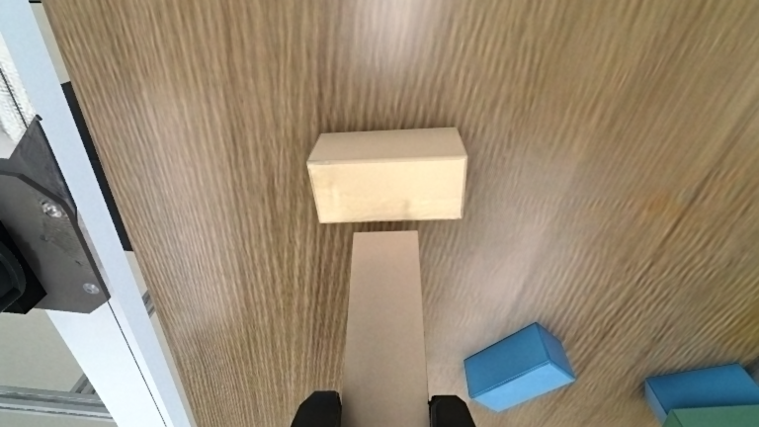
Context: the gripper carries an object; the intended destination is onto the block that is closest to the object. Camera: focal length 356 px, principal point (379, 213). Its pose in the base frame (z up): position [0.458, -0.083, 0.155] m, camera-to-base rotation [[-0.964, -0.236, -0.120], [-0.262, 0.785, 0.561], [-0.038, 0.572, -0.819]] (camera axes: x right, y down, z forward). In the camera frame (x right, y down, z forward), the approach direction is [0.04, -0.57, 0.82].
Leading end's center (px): (386, 244)
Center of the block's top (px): (387, 192)
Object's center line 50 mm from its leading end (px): (385, 357)
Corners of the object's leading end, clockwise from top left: (353, 231), (417, 229), (417, 256), (358, 257)
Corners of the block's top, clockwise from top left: (305, 162), (469, 155), (463, 220), (317, 224)
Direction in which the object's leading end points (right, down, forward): [0.02, -0.73, 0.68]
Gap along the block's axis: 3 mm
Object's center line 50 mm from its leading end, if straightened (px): (383, 341)
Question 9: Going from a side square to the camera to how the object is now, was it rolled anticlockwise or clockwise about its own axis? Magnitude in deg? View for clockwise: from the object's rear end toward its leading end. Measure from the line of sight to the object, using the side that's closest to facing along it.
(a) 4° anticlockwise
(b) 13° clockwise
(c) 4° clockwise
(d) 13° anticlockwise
a
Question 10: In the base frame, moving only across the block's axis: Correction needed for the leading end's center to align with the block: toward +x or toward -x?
+x
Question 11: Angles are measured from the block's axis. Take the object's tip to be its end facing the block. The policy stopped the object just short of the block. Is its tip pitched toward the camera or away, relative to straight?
Its tip is pitched toward the camera.
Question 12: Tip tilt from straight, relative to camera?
12° toward the camera.
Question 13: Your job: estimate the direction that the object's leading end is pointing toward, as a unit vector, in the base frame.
[0.07, -0.20, -0.98]
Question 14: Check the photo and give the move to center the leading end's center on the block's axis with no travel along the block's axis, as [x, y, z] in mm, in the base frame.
[6.5, -24.6, 0.0]
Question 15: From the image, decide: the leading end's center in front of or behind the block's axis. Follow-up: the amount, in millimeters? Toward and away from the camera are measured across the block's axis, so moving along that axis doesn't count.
Behind, 25 mm
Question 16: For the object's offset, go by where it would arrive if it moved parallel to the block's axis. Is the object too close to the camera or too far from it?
Too far
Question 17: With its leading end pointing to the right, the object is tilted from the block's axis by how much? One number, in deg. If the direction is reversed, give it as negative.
-1
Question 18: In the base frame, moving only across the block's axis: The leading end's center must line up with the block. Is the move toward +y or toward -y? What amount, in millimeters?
-y, 25 mm
